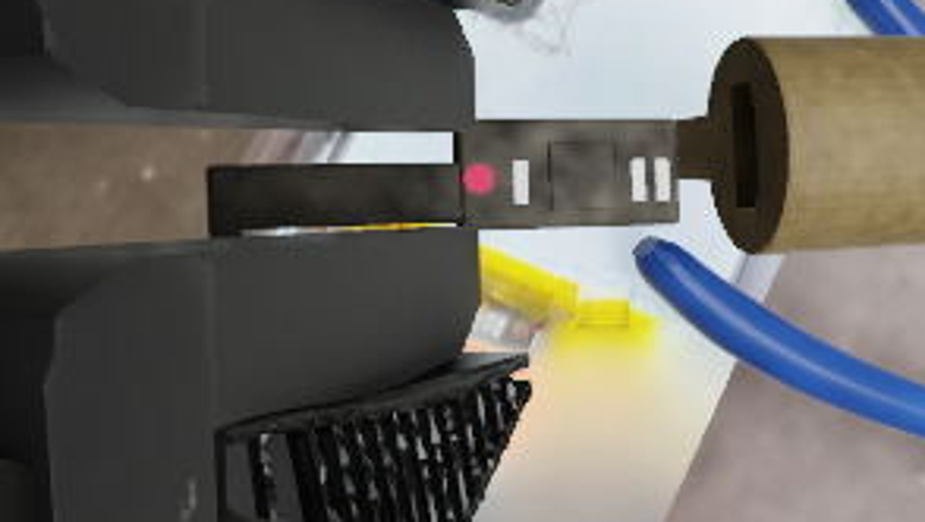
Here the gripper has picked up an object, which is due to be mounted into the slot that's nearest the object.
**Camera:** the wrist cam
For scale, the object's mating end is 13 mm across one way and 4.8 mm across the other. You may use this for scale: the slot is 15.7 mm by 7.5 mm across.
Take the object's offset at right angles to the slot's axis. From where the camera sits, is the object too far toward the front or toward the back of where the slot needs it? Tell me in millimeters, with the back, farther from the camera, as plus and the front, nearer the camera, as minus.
+1.8 mm

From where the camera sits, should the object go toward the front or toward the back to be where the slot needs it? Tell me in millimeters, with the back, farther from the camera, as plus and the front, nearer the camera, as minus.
-1.8 mm

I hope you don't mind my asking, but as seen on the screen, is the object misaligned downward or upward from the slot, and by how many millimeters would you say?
Downward, 2.8 mm

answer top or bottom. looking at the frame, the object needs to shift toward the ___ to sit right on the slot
top

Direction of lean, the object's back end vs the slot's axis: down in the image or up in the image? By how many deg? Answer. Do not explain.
1° up

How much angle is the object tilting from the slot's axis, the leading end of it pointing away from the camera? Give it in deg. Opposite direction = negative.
-1

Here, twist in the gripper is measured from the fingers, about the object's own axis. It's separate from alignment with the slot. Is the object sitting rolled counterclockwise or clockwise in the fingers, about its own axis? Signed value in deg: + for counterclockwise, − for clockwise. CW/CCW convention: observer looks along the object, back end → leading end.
2

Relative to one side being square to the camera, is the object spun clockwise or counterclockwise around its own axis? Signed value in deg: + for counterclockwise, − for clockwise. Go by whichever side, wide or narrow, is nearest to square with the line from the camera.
2

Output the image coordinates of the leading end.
[674, 171]

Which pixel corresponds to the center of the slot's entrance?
[745, 146]

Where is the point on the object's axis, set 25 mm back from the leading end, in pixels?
[465, 175]

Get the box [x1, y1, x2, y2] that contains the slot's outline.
[731, 82, 758, 209]

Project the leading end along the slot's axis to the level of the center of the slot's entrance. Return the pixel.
[740, 168]

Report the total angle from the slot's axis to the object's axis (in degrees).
1
